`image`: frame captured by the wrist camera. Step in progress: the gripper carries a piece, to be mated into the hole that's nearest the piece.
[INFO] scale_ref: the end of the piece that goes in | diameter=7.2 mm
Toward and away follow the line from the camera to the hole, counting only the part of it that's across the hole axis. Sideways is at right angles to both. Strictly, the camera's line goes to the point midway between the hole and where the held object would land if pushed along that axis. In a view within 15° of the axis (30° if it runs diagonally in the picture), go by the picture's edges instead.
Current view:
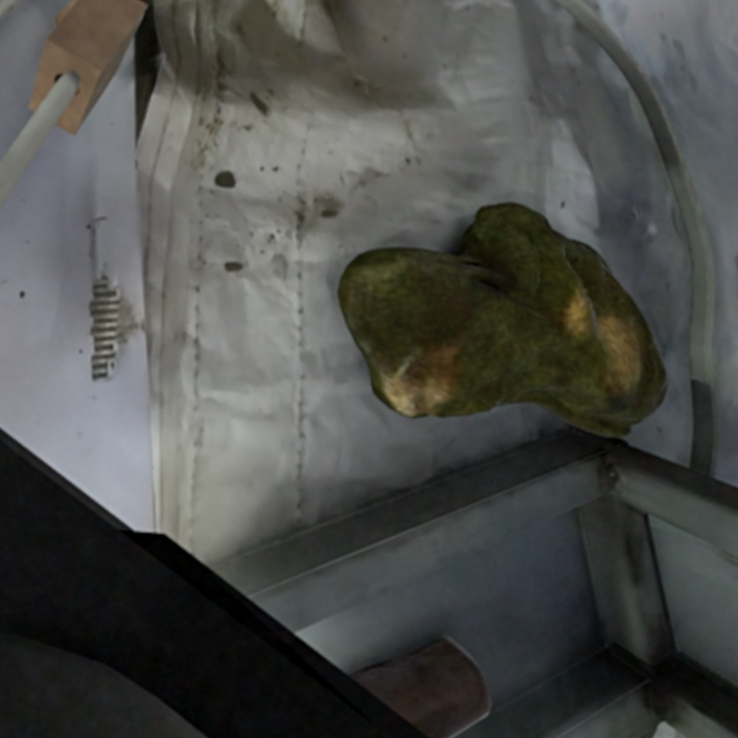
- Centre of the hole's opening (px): (67, 85)
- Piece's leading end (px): (74, 74)
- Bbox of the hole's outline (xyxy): [54, 73, 80, 95]
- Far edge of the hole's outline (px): (62, 91)
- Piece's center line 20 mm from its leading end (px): (49, 111)
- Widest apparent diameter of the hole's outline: 29 px
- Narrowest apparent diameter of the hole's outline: 16 px
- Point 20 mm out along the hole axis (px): (37, 125)
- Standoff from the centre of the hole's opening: 0.7 mm
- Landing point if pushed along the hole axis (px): (75, 73)
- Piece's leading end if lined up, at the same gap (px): (66, 86)

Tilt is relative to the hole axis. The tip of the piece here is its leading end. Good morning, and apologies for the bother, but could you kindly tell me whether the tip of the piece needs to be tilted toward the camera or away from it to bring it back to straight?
Toward

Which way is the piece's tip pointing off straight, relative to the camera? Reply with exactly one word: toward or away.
away

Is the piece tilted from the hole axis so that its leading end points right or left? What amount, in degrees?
1° left

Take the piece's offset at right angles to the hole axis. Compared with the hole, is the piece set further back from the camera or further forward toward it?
Further forward

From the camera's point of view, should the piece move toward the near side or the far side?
Toward the far side.

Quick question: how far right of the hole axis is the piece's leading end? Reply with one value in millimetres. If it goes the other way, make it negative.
0.0
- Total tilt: 10°
